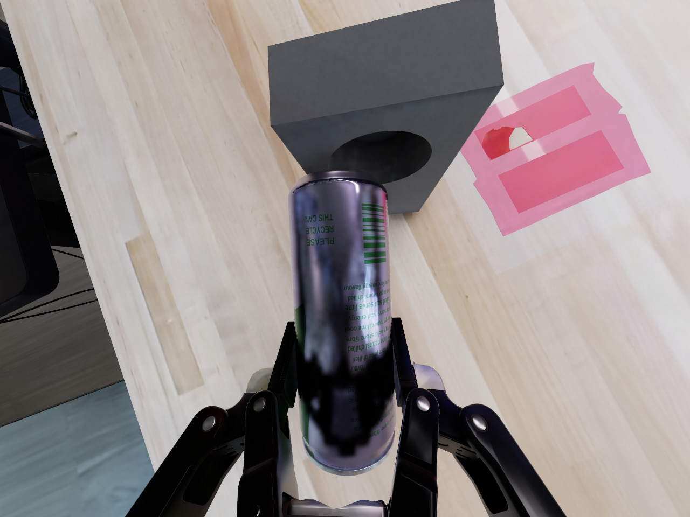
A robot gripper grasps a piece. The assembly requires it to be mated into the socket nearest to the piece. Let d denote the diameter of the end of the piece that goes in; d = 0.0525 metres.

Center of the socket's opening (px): (378, 164)
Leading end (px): (337, 184)
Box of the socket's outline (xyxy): [327, 130, 431, 185]
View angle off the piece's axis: 72.3°
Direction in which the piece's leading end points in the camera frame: [-0.04, -1.00, -0.03]
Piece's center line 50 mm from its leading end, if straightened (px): (342, 277)
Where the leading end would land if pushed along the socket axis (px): (336, 165)
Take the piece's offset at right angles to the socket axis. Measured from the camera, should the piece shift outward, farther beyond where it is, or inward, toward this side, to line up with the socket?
Outward
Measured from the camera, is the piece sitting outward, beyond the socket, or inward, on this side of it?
Inward
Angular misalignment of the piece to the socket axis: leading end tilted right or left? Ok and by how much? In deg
Right, 1.3°
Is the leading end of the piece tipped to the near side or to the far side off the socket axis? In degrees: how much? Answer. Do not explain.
Near side, 5.5°
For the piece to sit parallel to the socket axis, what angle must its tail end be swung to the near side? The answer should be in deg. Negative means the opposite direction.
+5.5
